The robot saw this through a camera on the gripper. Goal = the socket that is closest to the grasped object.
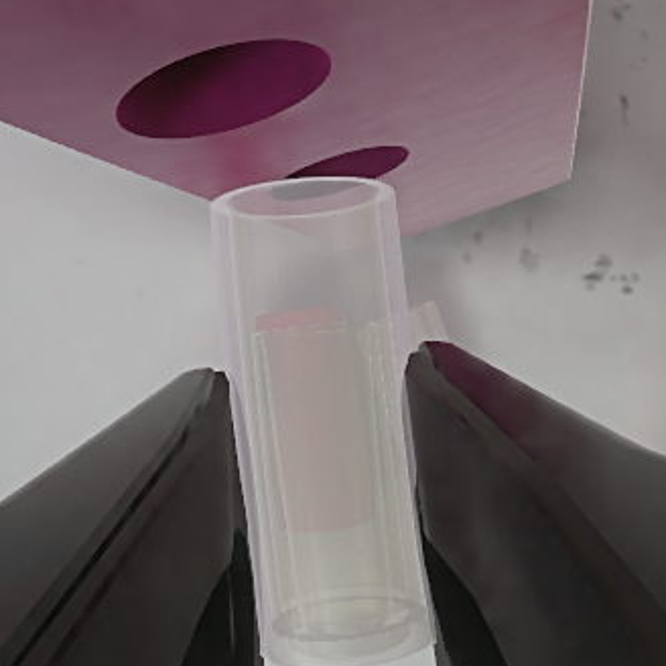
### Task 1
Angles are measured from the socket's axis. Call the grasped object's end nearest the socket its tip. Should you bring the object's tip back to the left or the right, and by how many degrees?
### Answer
The left, 11°
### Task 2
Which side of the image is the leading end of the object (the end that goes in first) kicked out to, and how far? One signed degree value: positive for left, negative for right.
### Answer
-11°
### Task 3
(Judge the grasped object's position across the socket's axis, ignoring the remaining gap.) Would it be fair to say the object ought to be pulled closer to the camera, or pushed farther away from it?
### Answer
pulled
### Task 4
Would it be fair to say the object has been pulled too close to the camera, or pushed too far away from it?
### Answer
pushed
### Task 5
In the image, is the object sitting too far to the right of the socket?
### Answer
Yes
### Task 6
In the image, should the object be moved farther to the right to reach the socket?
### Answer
No
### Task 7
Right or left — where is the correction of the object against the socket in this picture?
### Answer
Left
